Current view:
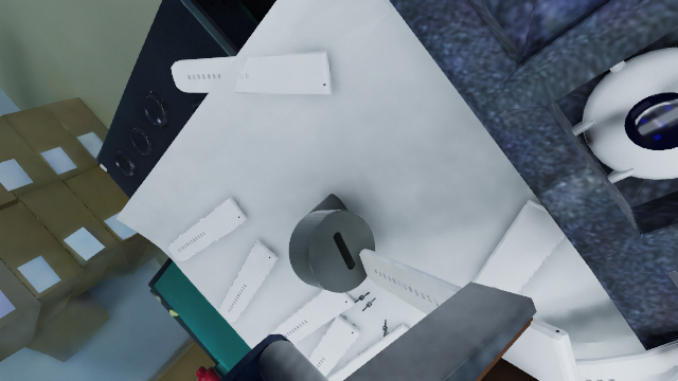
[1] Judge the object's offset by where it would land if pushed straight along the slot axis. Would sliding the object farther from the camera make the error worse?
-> Yes
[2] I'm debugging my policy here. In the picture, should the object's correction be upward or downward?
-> Upward
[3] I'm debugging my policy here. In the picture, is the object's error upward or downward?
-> Downward
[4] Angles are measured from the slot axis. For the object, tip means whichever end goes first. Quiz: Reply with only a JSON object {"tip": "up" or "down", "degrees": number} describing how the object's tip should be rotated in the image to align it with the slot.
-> {"tip": "down", "degrees": 8.4}
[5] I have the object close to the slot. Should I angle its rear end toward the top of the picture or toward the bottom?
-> Top
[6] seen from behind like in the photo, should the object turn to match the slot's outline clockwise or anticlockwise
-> anticlockwise
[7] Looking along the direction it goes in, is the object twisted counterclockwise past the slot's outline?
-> No.
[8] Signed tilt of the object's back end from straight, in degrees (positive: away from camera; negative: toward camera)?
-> -11.0°
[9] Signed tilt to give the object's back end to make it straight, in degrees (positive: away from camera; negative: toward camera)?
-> +11.0°
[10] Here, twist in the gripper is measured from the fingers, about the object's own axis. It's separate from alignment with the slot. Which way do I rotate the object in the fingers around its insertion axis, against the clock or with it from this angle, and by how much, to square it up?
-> Against the clock, 5.4°
